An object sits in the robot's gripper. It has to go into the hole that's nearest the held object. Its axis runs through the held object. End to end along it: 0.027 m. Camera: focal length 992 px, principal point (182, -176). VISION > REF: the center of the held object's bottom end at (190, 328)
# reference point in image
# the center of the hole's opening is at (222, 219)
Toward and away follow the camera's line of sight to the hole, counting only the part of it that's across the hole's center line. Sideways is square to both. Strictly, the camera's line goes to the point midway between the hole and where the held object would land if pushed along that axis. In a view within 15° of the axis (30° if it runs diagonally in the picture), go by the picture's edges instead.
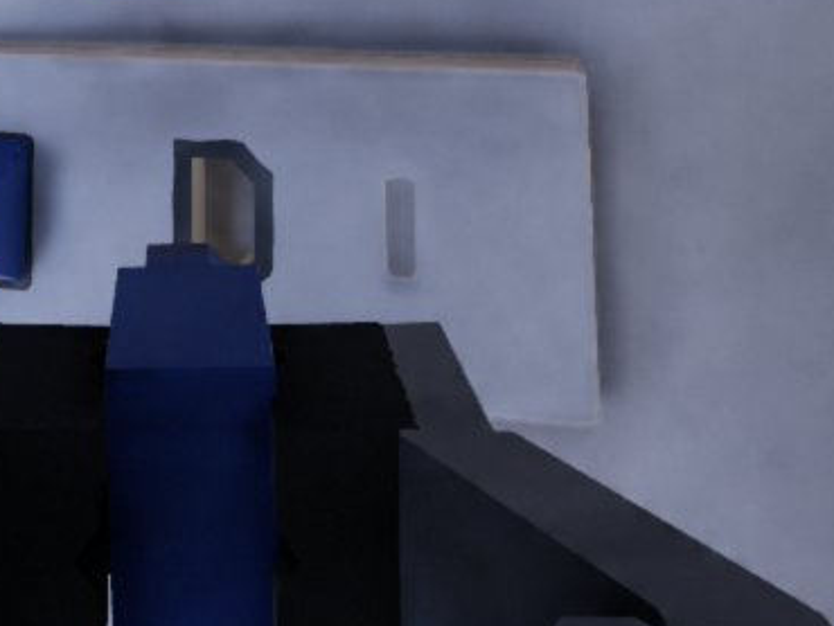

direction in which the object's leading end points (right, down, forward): [0.01, 0.01, 1.00]
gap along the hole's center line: 58.4 mm
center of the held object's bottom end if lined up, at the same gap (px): (122, 385)
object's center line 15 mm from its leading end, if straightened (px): (155, 398)
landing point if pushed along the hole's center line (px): (265, 182)
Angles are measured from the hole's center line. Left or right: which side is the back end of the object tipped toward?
Right
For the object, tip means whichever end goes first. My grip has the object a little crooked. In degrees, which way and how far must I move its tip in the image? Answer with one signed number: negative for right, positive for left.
-13°
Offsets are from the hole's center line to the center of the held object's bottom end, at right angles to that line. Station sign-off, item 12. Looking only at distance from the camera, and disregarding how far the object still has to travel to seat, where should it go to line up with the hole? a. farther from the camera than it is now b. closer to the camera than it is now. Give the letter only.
a
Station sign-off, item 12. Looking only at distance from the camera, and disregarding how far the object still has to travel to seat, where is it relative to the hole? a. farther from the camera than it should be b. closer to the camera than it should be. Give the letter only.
b
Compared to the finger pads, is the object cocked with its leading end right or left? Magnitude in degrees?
1 degree left
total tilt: 13 degrees
